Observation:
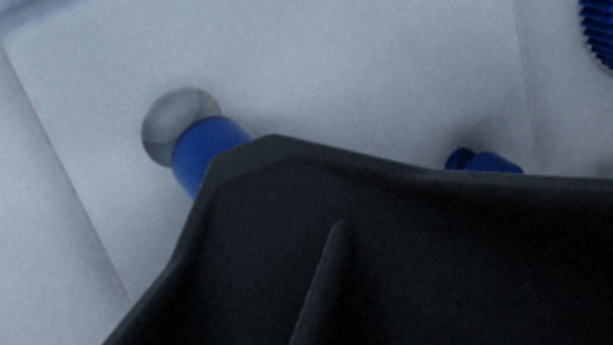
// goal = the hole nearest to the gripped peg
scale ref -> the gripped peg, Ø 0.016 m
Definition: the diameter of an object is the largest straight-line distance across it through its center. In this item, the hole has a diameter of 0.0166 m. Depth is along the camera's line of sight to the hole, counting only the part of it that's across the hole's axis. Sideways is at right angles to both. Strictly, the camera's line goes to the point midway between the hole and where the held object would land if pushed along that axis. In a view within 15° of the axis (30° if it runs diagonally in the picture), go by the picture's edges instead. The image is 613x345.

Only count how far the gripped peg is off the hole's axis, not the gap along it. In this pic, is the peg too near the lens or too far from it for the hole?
Too far
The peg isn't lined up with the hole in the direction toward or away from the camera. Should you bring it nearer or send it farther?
Nearer
